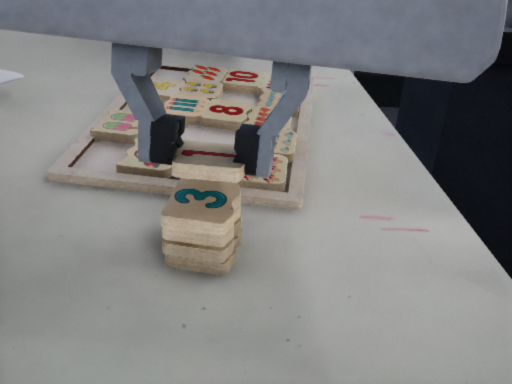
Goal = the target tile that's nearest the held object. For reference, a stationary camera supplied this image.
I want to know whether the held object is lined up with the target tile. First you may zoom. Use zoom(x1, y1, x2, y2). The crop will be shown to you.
zoom(110, 120, 260, 270)
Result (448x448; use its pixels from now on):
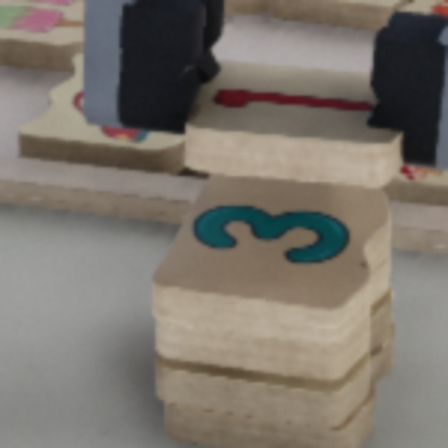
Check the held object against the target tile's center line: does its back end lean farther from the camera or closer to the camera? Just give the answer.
farther
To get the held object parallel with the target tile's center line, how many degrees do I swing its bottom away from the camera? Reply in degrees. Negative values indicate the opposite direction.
10
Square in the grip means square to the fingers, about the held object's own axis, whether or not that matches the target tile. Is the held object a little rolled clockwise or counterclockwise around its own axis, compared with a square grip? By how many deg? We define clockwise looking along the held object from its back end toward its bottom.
counterclockwise, 9°
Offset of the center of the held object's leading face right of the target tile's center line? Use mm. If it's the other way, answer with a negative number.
1.9
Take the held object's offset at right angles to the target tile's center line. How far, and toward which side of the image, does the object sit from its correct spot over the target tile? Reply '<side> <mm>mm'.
right 1.9mm
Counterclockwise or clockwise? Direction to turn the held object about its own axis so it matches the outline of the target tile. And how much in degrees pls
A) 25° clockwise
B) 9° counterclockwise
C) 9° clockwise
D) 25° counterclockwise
C
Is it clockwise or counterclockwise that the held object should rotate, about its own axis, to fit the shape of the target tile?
clockwise
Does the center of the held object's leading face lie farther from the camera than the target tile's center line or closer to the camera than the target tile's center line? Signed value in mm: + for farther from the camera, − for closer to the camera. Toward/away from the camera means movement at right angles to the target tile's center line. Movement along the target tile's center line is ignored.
1.4
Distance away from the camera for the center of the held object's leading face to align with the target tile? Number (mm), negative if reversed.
-1.4
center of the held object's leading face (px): [298, 140]
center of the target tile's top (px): [281, 234]
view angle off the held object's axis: 73°
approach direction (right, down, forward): [-0.07, 0.88, 0.48]
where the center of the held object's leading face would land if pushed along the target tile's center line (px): [294, 229]
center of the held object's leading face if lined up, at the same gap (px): [284, 144]
